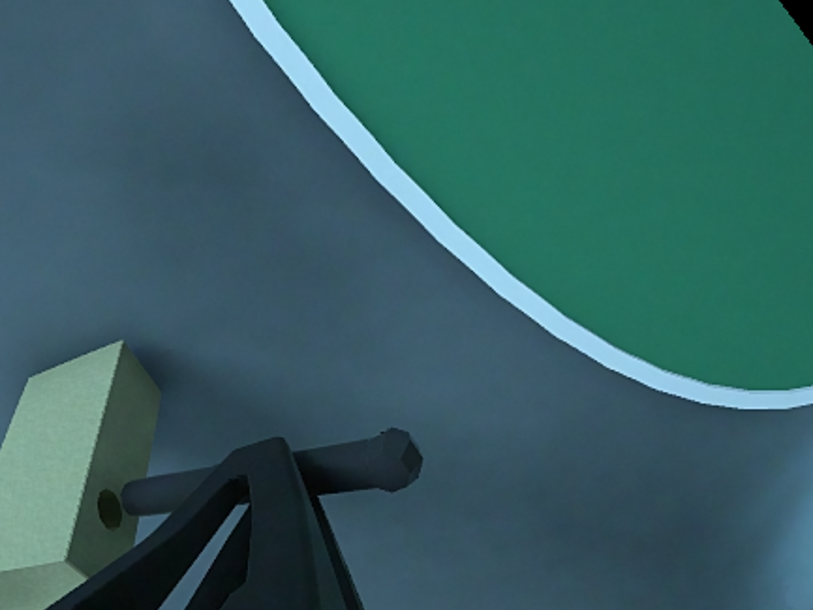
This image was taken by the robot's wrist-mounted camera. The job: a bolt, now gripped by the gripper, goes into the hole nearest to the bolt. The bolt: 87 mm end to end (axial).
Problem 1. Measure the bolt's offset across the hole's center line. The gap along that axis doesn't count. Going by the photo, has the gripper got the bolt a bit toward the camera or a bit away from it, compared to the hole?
A bit away from the camera, 2.0 mm.

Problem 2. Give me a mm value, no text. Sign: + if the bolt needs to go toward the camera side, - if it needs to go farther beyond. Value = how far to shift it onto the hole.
2.0

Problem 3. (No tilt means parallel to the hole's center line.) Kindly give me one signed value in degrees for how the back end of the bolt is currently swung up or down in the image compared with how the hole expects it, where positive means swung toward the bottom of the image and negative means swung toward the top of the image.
+3.0°

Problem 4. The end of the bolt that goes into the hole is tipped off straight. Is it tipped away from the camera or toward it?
away

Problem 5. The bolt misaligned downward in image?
No
